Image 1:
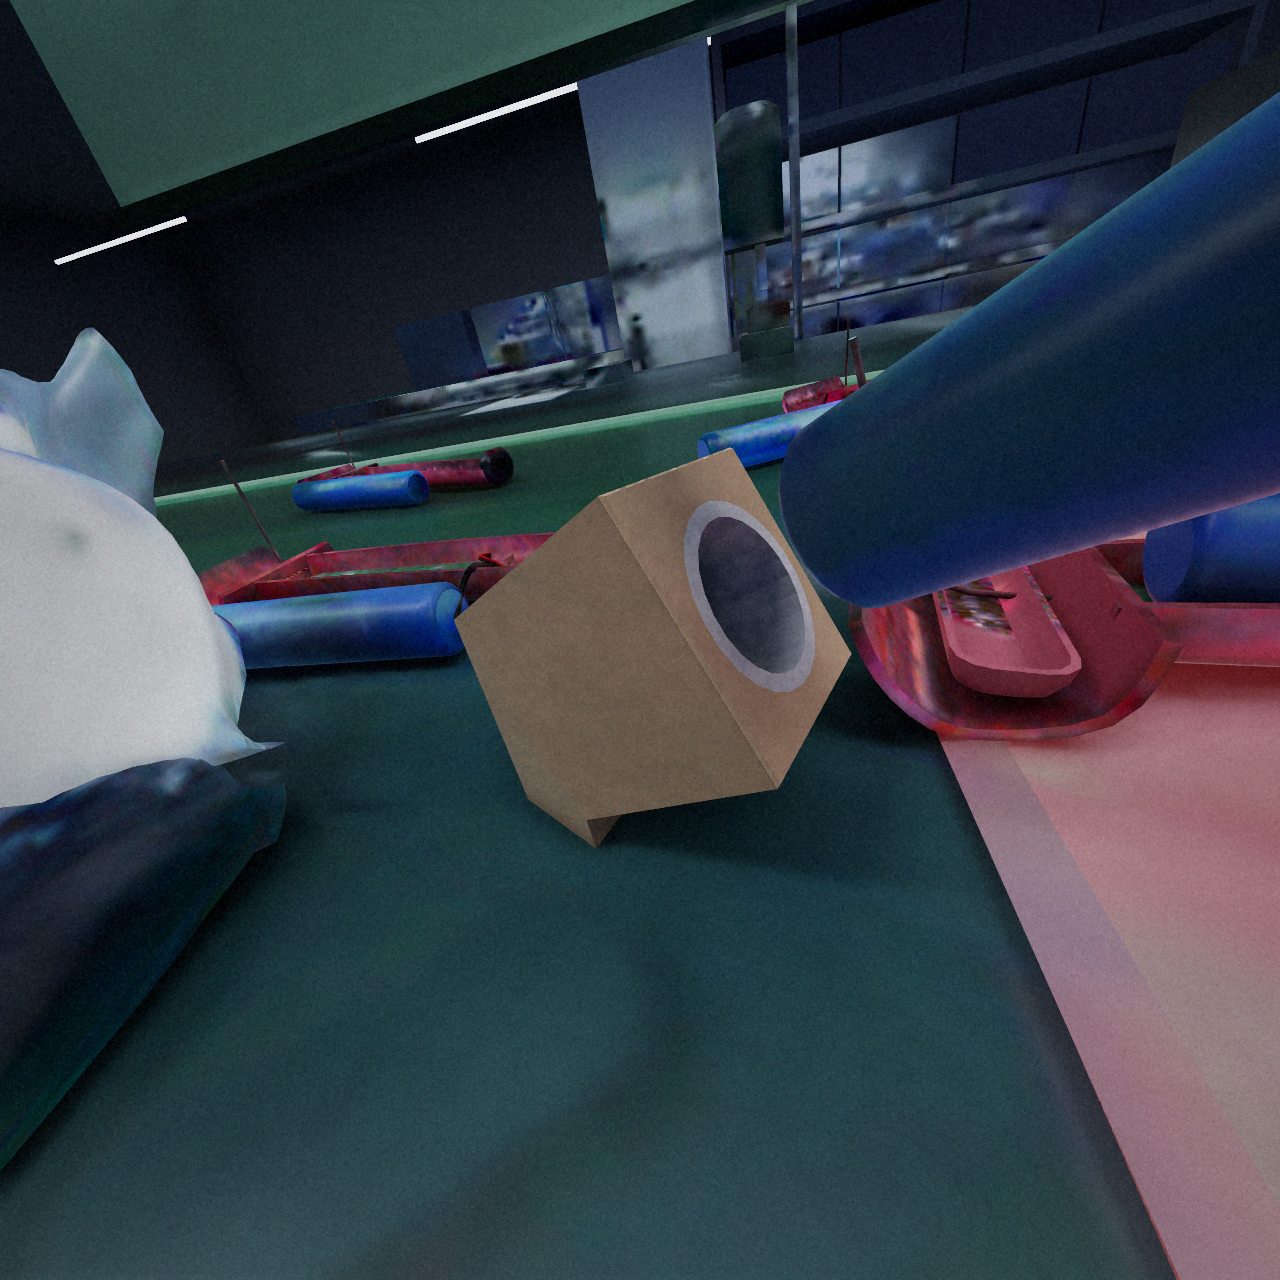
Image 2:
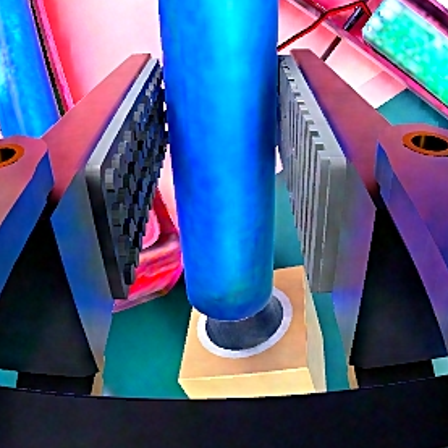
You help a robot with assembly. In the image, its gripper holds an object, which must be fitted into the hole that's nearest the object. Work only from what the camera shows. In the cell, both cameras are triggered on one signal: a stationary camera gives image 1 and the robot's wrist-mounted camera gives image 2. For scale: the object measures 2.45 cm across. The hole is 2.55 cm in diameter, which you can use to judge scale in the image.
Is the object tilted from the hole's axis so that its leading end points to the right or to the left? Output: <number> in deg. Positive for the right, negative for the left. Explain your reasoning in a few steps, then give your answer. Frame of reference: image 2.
Leading end at (230, 293)
50 mm back along its center line: (222, 137)
If it were straight, that would be at (170, 143)
The difference has a component of 50.6 px to the right
At about 4.34 px/mm, that's 50.6 / 4.34 = 11.7 mm
Its tail end leans asin(11.7 / 50) = 14° that way, so its leading end points to the left
Final answer: -14
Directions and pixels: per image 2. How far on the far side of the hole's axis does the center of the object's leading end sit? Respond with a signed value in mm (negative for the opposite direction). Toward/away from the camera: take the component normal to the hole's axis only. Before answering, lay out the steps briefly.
Image 2: leading end at (230, 293), hole at (243, 318)
Image 1: leading end at (838, 520), hole at (756, 592)
Let g be the gap along the axis, d the offset away from image 2's camera, and s the offset to the right in image 2
s ≈ -0.9 mm
In image 2 it looks 8.2 mm out along the axis: 0.69 g + 0.72 d = 8.2
In image 1 it looks -3.8 mm across the axis (down is positive): 0.87 d + 0.5 s = -3.8
Solving: g = 15.9 mm, d = -3.9 mm
Final answer: -3.9
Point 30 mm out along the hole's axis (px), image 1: (971, 488)
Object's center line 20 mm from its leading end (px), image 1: (1008, 439)
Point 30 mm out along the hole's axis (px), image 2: (215, 249)
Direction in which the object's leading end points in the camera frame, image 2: [0.00, 0.88, 0.48]
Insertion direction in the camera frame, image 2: [0.24, 0.85, 0.47]
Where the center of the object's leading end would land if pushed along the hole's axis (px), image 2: (244, 327)
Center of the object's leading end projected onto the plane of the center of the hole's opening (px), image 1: (741, 571)
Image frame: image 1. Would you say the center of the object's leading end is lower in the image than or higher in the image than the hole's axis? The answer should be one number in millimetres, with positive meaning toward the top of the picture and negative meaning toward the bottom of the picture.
3.8
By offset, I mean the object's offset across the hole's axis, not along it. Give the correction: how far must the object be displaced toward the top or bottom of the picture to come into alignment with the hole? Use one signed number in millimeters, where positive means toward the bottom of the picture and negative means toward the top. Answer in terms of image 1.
+3.8 mm
